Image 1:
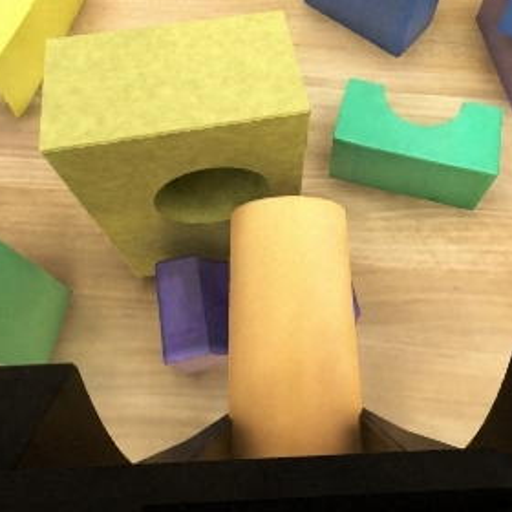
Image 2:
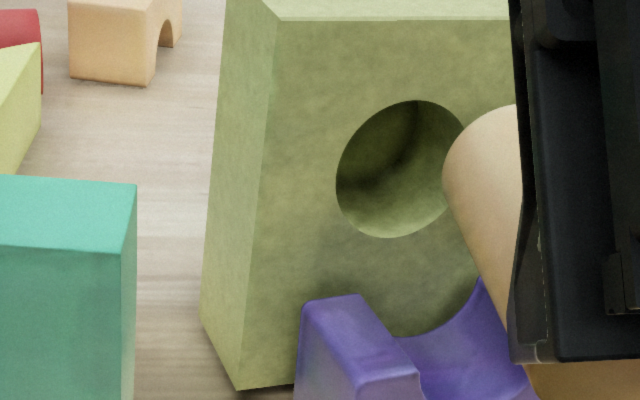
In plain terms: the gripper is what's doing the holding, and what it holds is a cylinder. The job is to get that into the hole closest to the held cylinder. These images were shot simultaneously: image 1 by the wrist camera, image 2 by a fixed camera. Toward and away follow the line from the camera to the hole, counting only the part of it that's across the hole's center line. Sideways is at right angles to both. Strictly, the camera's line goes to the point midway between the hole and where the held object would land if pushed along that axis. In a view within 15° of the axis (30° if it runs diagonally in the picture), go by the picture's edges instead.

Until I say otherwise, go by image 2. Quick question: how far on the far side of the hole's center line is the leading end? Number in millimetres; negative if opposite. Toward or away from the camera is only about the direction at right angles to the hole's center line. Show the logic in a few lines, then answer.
Image 2: leading end at (507, 165), hole at (403, 171)
Image 1: leading end at (287, 213), hole at (213, 197)
Let g be the gap along the axis, d the offset away from image 2's camera, and s the offset downward in image 2
s ≈ -21.2 mm
In image 2 it looks 18.6 mm out along the axis: 0.61 g + 0.79 d + 0.04 s = 18.6
In image 1 it looks 9.1 mm out along the axis: 0.9 g + 0.27 d + 0.35 s = 9.1
Solving: g = 14.3 mm, d = 13.6 mm
Final answer: 13.6

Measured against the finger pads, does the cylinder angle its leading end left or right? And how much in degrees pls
Right, 1°

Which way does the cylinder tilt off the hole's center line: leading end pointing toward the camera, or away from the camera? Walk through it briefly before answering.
Leading end at (507, 165)
10 mm back along its center line: (519, 186)
If it were straight, that would be at (526, 181)
The difference has a component of 1.4 px toward the camera
At about 2.79 px/mm, that's 1.4 / 2.79 = 0.5 mm
Its rear end leans asin(0.5 / 10) = 3° that way, so its leading end points away from the camera
Final answer: Away

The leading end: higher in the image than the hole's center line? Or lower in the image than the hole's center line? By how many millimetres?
Higher, 21.2 mm

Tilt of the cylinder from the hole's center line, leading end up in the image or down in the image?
Up

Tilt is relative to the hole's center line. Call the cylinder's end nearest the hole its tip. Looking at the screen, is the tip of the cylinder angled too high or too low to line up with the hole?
Too high

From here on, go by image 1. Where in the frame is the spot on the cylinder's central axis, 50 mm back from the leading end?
(291, 377)

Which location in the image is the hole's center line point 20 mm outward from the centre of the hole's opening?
(220, 250)

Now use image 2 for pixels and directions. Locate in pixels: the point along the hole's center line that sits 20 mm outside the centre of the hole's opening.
(434, 204)

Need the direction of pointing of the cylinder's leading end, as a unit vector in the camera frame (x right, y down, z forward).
[-0.17, -0.58, 0.80]

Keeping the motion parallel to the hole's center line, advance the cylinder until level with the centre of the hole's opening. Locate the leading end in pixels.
(483, 143)

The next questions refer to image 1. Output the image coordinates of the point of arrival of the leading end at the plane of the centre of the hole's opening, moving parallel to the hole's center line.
(279, 176)
